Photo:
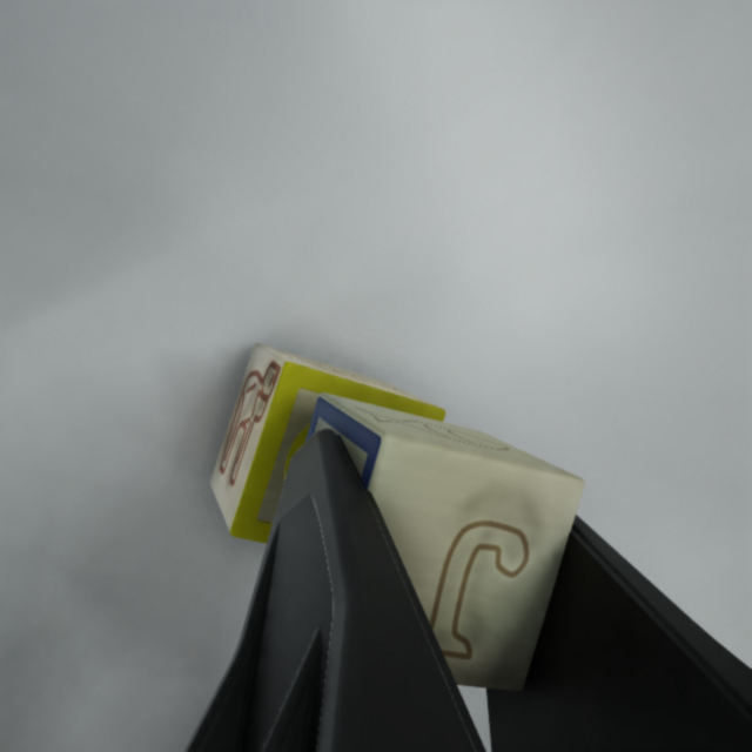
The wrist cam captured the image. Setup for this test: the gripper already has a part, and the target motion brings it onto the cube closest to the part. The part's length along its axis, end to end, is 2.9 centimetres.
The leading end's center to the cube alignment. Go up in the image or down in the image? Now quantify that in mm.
Up, 3.2 mm
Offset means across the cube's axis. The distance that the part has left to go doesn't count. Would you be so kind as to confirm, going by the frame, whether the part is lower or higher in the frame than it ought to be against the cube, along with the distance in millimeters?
Lower, 3.2 mm
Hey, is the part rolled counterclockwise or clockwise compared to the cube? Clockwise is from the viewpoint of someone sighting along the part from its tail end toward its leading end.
Counterclockwise
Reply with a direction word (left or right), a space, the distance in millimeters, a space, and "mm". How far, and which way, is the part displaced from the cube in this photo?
right 4.0 mm
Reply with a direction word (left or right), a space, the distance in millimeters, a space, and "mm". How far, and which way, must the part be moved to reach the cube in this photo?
left 4.0 mm
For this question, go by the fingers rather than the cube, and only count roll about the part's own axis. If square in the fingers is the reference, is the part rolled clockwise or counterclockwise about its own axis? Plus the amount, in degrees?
0°
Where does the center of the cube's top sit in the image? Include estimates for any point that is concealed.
x=342, y=470
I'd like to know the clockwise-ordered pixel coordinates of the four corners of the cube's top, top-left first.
x=285, y=359, x=448, y=409, x=393, y=572, x=228, y=536
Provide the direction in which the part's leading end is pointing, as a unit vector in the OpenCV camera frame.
[-0.33, -0.15, 0.93]
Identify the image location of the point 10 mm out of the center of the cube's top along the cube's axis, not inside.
x=360, y=488
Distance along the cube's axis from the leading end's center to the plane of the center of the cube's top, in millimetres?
6.9 mm
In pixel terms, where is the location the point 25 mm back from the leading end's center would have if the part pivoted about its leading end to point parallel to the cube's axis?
x=441, y=559
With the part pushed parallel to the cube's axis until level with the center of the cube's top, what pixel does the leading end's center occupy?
x=365, y=487
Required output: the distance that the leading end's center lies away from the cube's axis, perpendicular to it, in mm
5.1 mm
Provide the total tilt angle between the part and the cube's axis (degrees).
1°
